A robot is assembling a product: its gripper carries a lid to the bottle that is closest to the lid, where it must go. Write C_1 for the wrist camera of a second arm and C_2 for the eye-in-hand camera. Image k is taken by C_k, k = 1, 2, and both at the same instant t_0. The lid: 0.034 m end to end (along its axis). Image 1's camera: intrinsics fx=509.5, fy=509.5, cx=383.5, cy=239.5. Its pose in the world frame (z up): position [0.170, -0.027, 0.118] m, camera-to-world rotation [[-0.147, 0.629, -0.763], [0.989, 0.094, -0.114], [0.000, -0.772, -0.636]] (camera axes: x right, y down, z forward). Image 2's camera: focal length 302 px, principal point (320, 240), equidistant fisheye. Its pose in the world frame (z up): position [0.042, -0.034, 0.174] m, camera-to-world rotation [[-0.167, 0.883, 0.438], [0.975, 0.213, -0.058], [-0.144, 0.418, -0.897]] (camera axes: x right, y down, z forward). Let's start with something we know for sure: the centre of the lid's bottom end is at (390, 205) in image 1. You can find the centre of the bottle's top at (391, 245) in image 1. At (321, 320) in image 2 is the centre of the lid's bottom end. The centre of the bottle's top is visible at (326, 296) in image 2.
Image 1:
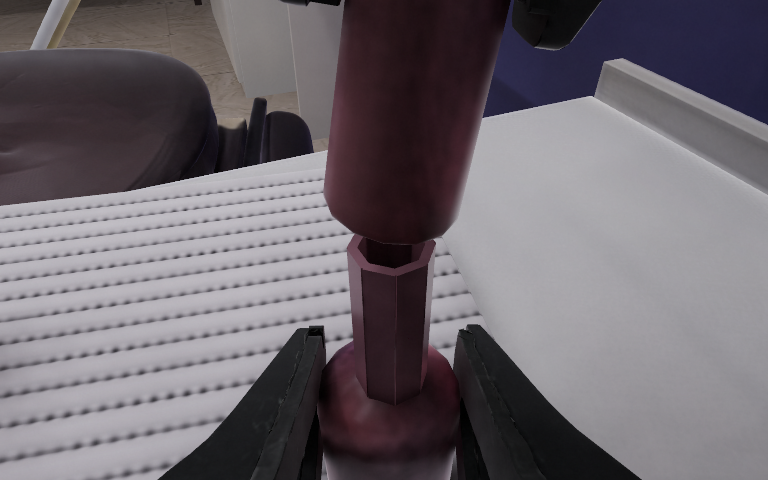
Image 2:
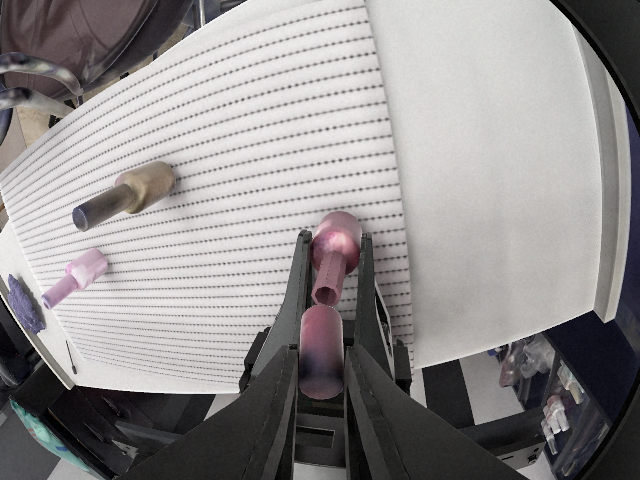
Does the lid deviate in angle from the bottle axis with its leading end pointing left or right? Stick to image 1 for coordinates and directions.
left
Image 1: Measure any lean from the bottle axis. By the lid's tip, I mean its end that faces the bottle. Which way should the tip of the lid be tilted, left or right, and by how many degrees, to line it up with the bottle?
Right, 7.9 degrees
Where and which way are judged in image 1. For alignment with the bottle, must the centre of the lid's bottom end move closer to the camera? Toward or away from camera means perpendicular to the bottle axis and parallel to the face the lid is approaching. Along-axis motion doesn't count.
no
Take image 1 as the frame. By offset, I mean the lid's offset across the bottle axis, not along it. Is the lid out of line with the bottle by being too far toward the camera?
Yes
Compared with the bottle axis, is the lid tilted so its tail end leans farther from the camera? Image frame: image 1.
yes
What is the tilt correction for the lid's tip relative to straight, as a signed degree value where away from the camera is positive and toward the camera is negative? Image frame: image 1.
+2.0°
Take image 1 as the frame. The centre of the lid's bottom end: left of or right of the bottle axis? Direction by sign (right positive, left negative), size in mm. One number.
-0.2
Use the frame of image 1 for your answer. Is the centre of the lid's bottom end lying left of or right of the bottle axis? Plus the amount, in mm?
left, 0.2 mm
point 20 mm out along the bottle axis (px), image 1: (393, 111)
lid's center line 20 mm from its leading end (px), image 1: (421, 32)
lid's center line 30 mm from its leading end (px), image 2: (321, 378)
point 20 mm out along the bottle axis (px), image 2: (318, 327)
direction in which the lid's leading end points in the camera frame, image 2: [0.01, -0.39, 0.92]
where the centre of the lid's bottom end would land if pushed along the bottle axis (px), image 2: (324, 305)
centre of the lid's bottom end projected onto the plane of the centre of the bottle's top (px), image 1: (389, 268)
